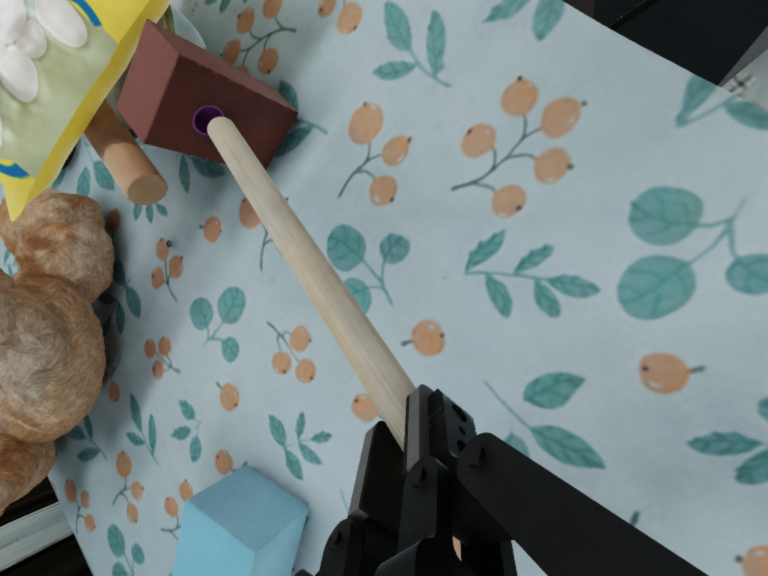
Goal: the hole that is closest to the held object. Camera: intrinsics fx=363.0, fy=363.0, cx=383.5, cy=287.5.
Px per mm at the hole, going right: 1.5
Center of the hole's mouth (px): (208, 120)
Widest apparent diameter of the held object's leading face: 28 px
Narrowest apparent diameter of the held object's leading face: 25 px
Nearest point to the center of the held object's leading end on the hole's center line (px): (223, 137)

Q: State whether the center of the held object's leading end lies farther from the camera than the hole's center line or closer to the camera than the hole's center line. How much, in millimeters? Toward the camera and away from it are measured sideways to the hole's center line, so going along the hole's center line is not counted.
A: Closer, 6 mm
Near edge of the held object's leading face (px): (212, 118)
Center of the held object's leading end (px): (221, 129)

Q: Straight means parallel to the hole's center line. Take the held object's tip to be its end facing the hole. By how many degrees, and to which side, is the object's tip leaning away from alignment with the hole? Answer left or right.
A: 5 degrees, right
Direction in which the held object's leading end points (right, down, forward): [-0.54, -0.72, 0.44]
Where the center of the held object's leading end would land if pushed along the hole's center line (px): (205, 111)

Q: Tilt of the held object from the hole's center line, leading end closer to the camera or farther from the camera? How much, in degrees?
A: Farther, 9 degrees

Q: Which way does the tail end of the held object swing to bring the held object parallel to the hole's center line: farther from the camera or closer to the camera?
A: Farther
